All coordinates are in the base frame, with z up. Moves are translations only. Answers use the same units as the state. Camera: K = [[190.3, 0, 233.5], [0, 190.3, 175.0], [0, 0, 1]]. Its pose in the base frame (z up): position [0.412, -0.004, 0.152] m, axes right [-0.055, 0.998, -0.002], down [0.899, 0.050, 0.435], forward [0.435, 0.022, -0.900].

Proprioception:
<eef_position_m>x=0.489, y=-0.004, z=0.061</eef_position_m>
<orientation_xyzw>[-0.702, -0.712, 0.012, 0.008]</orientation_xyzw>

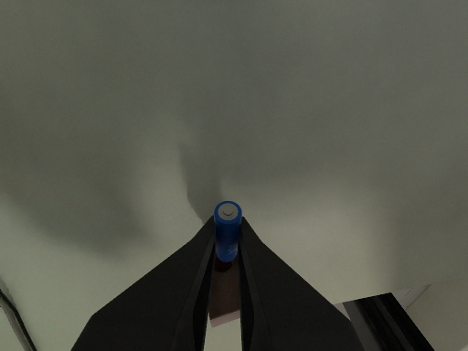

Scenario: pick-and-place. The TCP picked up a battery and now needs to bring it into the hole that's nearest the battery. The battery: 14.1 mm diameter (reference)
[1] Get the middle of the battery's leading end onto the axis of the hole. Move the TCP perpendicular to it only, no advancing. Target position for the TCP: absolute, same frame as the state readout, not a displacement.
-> x=0.491, y=-0.007, z=0.066

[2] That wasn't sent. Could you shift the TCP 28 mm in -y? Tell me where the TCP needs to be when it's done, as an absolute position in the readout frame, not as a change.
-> x=0.489, y=-0.032, z=0.061
